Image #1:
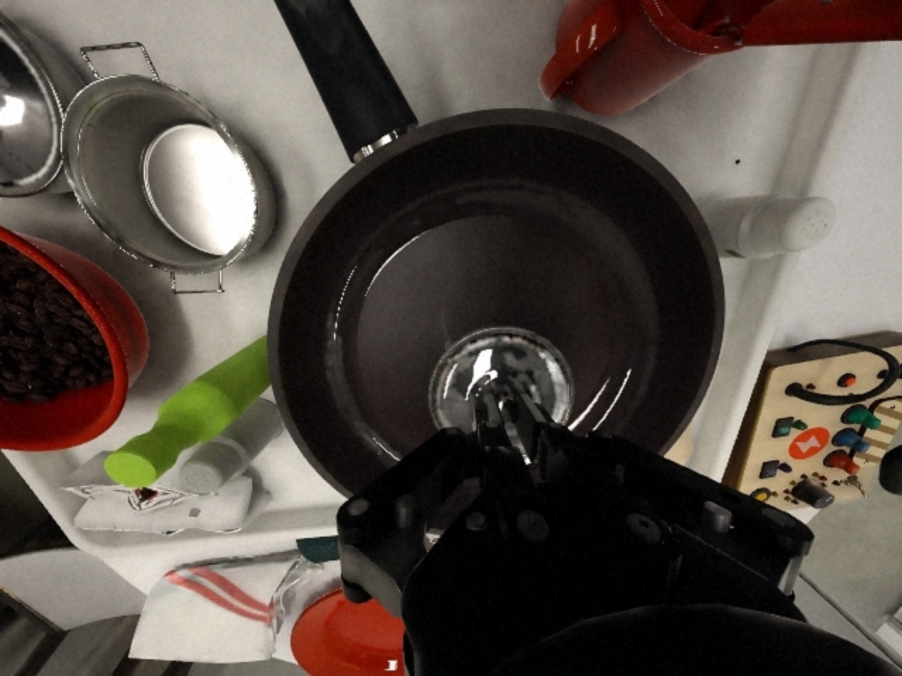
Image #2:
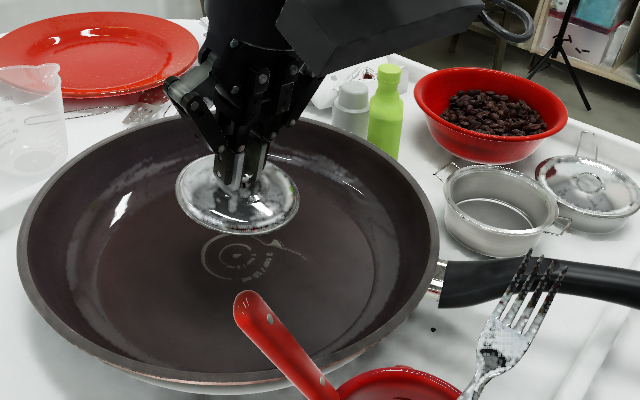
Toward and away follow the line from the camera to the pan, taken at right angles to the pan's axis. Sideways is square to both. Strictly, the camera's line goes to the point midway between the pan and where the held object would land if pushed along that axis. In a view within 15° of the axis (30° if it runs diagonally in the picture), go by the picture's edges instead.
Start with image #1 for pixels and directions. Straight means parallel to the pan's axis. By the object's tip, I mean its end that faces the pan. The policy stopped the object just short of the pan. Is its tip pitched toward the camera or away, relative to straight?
Its tip is pitched away from the camera.
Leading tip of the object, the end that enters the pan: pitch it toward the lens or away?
Toward the lens
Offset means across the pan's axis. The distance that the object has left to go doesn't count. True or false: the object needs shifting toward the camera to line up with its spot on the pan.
True
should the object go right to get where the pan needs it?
yes
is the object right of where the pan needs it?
no
